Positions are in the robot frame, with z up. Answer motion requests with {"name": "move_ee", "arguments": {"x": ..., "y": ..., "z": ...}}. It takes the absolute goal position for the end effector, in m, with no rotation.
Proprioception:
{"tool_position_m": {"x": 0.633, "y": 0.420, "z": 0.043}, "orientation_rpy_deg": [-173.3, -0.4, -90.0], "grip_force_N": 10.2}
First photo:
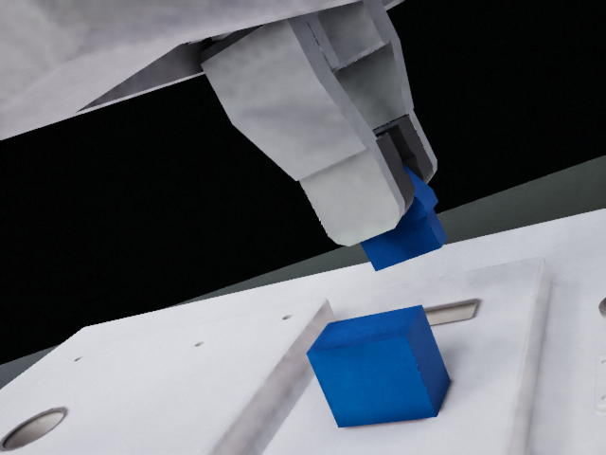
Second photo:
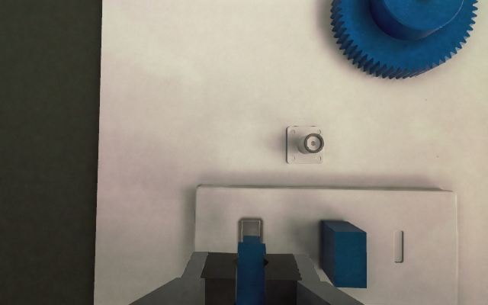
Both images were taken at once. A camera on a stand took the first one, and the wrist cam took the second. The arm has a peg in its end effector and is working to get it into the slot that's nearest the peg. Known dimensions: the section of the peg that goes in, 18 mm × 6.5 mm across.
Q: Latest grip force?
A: 10.2 N
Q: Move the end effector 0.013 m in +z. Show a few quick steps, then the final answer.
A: Now at {"x": 0.633, "y": 0.420, "z": 0.043}
Move by {"x": 0.000, "y": 0.000, "z": 0.013}
x: 0.633 + 0.000 = 0.633
y: 0.420 + 0.000 = 0.420
z: 0.043 + 0.013 = 0.056
=> {"name": "move_ee", "arguments": {"x": 0.633, "y": 0.420, "z": 0.056}}
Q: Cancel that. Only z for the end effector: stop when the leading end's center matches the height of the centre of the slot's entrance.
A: {"name": "move_ee", "arguments": {"x": 0.633, "y": 0.420, "z": 0.026}}
